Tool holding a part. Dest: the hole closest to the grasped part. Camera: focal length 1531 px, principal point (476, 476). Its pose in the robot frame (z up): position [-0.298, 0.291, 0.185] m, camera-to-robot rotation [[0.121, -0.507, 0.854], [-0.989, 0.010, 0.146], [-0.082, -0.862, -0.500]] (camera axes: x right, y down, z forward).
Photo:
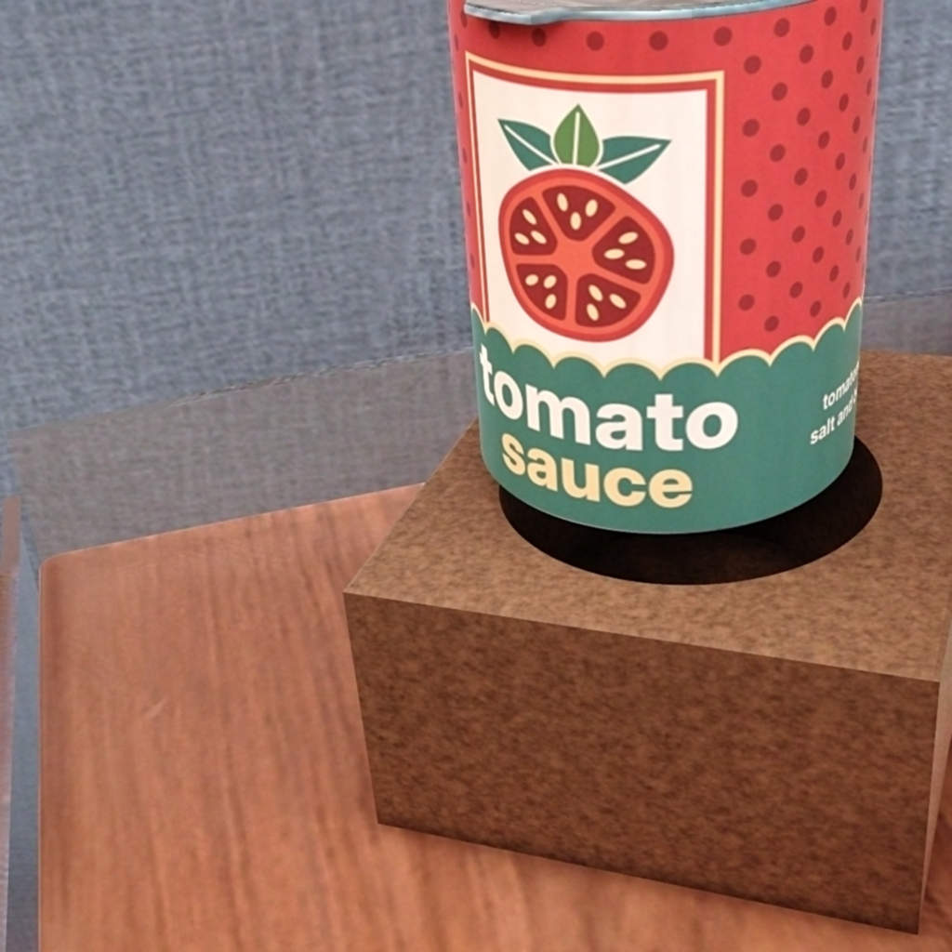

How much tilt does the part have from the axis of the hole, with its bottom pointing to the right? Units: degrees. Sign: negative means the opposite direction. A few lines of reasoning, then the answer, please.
Bottom at (663, 437)
50 mm back along its center line: (662, 161)
If it were straight, that would be at (657, 161)
The difference has a component of 5.2 px to the right
At about 6.36 px/mm, that's 5.2 / 6.36 = 0.8 mm
Its back end leans asin(0.8 / 50) = 1° that way, so its bottom points to the left
So: -1
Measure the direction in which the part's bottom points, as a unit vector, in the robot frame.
[0.00, 0.02, -1.00]
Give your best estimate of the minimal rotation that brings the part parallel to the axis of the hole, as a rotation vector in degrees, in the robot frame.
[-1, 0, 0]
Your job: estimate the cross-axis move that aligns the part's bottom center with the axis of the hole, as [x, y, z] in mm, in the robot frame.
[-6.0, -3.9, 0.0]
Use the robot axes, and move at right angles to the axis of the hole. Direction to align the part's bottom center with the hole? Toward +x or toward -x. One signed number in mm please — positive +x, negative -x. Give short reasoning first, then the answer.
Move to the right ≈ 3.8 mm, along [0.02, -1.00, 0.00]
Move further from the camera ≈ -6.1 mm, along [1.00, 0.02, 0.00]
x: 3.8 × 0.02 + -6.1 × 1.0 = -6.0 mm
So: -6.0
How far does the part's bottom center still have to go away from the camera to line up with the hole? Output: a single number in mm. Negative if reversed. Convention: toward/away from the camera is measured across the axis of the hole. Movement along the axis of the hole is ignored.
-6.1
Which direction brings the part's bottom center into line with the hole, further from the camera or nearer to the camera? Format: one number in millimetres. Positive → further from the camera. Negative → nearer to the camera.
-6.1
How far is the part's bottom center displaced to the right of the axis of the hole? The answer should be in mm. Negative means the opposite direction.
-3.8
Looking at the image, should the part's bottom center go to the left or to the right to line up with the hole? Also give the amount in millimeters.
3.8 mm right
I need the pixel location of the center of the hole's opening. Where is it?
(686, 477)
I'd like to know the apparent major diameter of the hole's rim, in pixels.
382
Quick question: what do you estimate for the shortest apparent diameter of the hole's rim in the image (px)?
195
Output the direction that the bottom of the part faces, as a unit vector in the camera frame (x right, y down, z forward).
[0.07, 0.86, 0.50]
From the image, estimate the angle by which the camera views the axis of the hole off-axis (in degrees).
60
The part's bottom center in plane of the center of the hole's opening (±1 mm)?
No
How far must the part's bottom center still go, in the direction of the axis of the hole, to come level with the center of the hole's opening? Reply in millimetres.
4.6 mm
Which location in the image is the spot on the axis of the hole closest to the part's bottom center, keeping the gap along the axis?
(686, 454)
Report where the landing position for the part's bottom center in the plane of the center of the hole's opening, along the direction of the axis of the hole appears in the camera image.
(664, 460)
